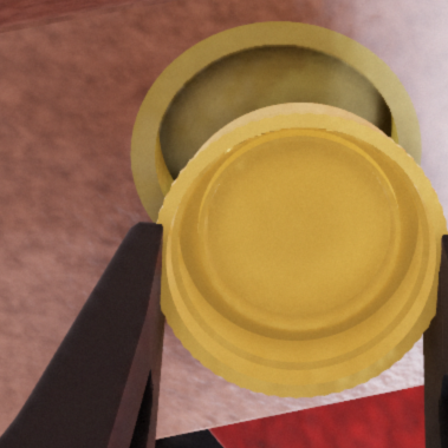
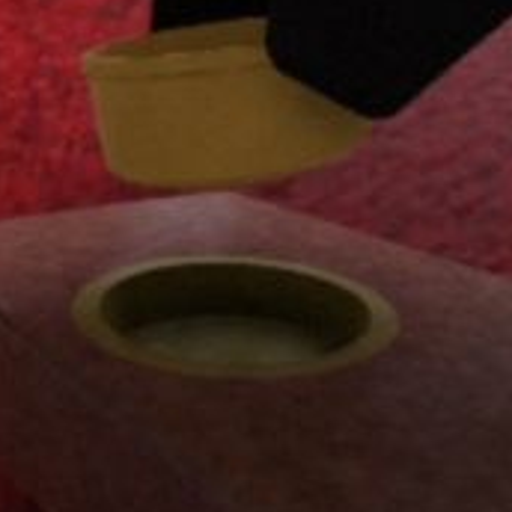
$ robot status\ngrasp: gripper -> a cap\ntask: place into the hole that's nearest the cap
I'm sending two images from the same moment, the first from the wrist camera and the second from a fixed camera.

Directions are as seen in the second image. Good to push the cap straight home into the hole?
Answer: No. Tilt the cap's tail end 11.2° right and 7.7° away from the camera, pivoting on its leading end. Shift the cap 1.1 mm right and 1.6 mm towards the camera. Then slide it straight in.
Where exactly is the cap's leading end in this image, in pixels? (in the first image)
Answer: (299, 224)
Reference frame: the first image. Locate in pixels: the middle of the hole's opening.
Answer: (278, 157)
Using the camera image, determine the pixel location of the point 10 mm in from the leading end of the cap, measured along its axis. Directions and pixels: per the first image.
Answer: (302, 250)
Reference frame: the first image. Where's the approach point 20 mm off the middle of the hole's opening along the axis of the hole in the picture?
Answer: (283, 234)
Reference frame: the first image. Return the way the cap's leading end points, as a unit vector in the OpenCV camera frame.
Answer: [-0.11, -0.17, 0.98]
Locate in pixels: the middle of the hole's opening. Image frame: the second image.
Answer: (235, 303)
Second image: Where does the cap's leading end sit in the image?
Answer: (237, 146)
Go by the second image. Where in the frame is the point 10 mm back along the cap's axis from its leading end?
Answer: (229, 59)
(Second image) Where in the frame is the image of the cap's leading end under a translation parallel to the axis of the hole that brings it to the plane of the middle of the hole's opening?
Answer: (226, 298)
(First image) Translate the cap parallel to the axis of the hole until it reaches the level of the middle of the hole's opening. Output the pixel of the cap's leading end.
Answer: (293, 156)
